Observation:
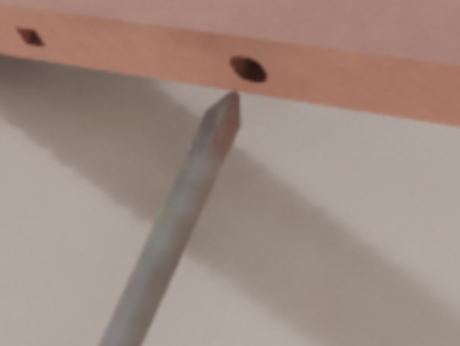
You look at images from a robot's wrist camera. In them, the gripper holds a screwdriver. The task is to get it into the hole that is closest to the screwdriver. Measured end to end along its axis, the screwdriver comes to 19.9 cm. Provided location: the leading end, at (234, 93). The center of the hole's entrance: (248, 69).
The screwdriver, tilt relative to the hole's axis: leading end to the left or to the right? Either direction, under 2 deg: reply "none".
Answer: left
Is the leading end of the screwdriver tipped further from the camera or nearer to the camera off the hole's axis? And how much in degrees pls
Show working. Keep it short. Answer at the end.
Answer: If it were straight, the screwdriver would be seen about 63° from end-on
It's seen about 48° from end-on
Its rear end leans 63 - 48 = 15° nearer to the camera, so its leading end points further from the camera
Answer: further, 15 deg
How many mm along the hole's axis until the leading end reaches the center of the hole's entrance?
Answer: 5.5 mm
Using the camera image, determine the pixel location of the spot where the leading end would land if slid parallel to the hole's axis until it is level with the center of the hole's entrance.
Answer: (250, 63)
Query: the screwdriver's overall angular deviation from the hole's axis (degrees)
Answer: 15 deg
